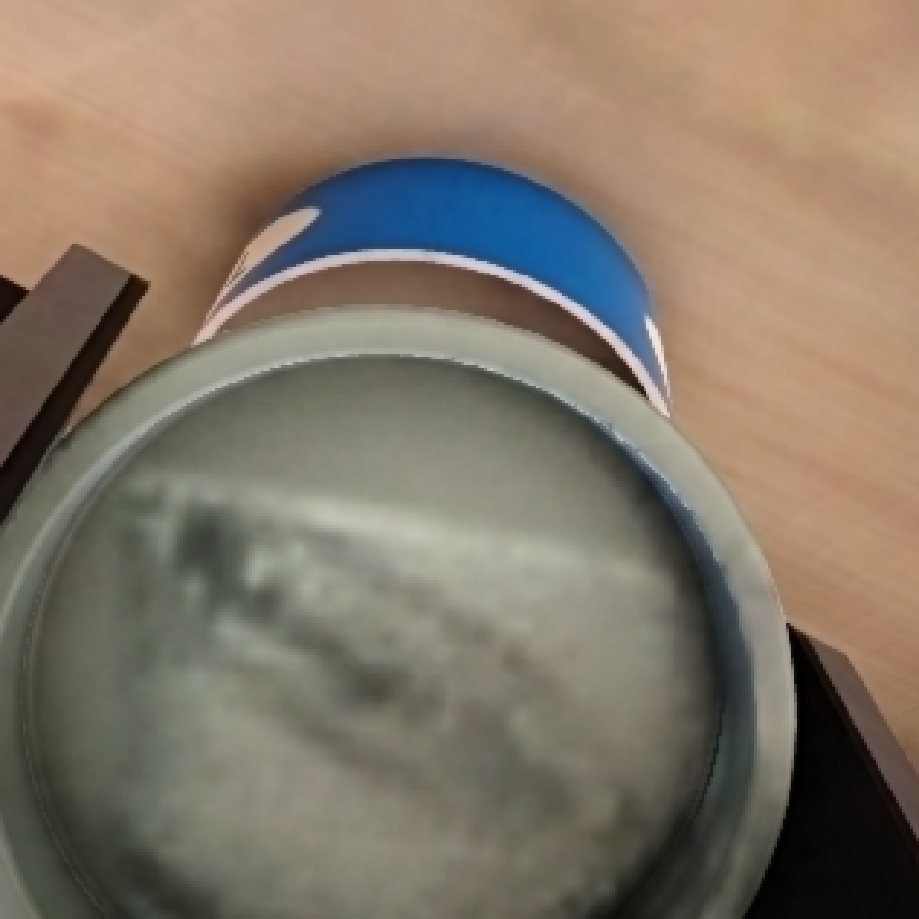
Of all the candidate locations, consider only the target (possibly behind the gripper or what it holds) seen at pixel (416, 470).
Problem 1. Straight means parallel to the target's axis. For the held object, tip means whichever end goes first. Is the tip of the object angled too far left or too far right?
Too far left
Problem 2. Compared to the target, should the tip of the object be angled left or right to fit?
Right.
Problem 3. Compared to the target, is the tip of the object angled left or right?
Left.
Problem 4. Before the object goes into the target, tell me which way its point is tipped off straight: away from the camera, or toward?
Away
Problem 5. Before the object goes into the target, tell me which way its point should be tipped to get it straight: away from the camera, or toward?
Toward
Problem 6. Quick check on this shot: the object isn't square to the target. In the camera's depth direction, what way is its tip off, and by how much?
Away from the camera, 25°
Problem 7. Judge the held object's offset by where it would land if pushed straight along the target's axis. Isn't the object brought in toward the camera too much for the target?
Yes
